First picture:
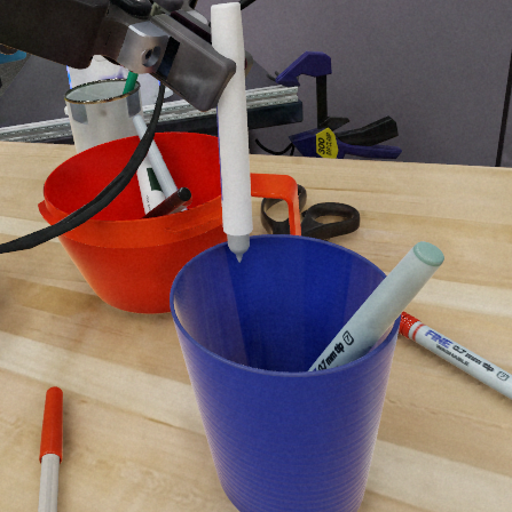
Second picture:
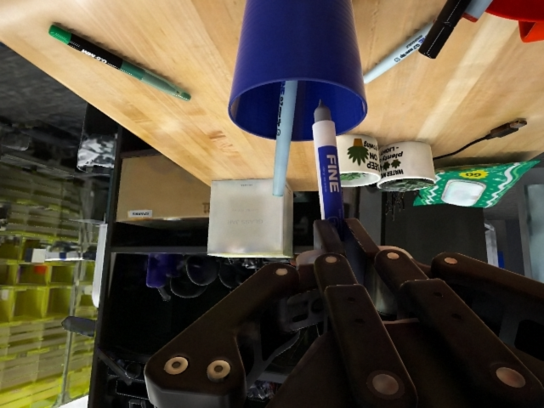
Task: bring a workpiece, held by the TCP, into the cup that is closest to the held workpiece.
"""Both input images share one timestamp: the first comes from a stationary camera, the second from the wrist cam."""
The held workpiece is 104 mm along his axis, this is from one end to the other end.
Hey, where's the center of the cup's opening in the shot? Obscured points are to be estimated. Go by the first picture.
(277, 291)

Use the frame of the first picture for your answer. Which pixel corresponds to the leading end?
(239, 261)

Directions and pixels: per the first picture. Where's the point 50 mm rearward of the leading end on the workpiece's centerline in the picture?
(233, 147)

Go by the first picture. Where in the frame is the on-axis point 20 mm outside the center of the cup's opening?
(275, 246)

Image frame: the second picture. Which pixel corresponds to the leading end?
(320, 99)

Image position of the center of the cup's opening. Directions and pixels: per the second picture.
(296, 116)

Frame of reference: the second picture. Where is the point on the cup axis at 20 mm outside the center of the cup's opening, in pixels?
(296, 148)

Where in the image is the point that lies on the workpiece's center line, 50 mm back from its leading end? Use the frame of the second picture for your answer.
(329, 189)

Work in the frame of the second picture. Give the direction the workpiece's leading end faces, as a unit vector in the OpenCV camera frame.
[-0.06, -0.98, 0.21]

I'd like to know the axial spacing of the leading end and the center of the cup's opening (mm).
0.1 mm

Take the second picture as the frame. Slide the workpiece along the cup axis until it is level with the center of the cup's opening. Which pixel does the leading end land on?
(320, 99)

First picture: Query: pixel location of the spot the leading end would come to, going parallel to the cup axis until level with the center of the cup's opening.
(239, 261)

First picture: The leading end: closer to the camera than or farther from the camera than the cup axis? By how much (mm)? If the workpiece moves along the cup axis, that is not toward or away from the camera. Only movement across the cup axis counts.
farther, 19.8 mm

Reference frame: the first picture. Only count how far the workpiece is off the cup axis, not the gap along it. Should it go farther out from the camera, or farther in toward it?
Farther in toward the camera, 19.8 mm.

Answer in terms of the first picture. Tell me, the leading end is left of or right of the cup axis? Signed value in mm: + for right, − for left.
-13.7

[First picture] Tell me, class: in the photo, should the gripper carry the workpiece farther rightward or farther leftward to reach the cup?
It should carry it farther rightward.

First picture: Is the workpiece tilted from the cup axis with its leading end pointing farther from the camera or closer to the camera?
closer

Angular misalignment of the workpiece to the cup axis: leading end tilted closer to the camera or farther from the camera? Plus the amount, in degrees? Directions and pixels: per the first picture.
closer, 5°

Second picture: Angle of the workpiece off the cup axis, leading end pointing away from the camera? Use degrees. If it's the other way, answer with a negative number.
1

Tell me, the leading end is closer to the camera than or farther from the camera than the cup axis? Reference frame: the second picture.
closer
